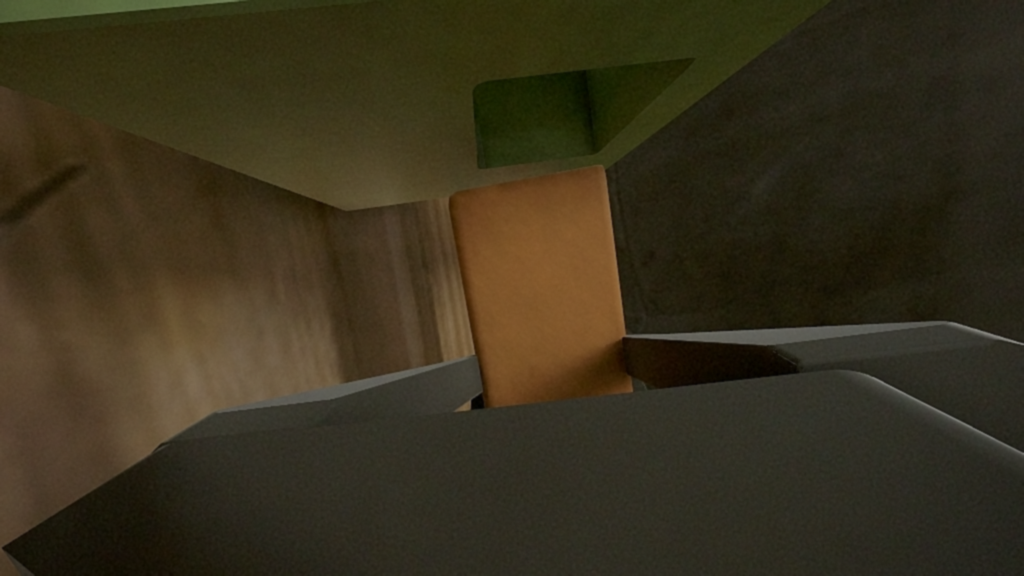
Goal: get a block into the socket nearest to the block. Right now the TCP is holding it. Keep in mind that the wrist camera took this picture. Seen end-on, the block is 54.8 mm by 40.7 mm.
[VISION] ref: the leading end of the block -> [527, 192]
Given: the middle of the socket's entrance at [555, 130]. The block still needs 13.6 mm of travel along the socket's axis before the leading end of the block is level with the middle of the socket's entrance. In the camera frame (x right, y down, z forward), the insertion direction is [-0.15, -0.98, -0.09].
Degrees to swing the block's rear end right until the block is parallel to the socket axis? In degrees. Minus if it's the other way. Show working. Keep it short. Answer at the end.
Leading end at [527, 192]
50 mm back along its center line: [550, 339]
If it were straight, that would be at [548, 340]
The difference has a component of 1.1 px right
At about 2.92 px/mm, that's 1.1 / 2.92 = 0.4 mm
Its rear end leans asin(0.4 / 50) = 0° that way
Answer: 0
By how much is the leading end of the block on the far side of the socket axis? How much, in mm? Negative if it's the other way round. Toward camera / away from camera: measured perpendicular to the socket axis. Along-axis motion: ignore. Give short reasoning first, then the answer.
Leading end at [527, 192], socket at [555, 130]
Gap along the axis ≈ 13.6 mm
Pushed straight in, it lands at [521, 150]
Its miss has a component of 12.9 px to the far side
Scale that way ≈ 1.09 px/mm
Offset = 12.9 / 1.09 = 11.8 mm
Answer: 11.8
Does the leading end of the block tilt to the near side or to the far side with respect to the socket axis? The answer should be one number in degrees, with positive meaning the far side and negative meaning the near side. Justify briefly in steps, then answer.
Leading end at [527, 192]
50 mm back along its center line: [550, 339]
If it were straight, that would be at [548, 340]
The difference has a component of 0.9 px to the far side
At about 0.79 px/mm, that's 0.9 / 0.79 = 1.1 mm
Its rear end leans asin(1.1 / 50) = 1° that way, so its leading end points to the near side
Answer: -1
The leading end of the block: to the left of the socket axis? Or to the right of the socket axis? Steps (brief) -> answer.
Leading end at [527, 192], socket at [555, 130]
Gap along the axis ≈ 13.6 mm
Pushed straight in, it lands at [521, 150]
Its miss has a component of 36.3 px left
Scale that way ≈ 3.33 px/mm
Offset = 36.3 / 3.33 = 10.9 mm
Answer: Left
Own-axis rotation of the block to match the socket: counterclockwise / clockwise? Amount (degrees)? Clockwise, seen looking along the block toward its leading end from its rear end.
Clockwise, 10°
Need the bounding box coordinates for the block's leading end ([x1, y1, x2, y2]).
[445, 161, 604, 211]
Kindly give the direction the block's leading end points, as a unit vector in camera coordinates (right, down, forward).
[-0.16, -0.98, -0.12]
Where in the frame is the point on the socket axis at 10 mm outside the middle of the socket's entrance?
[560, 166]
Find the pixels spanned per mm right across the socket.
3.6
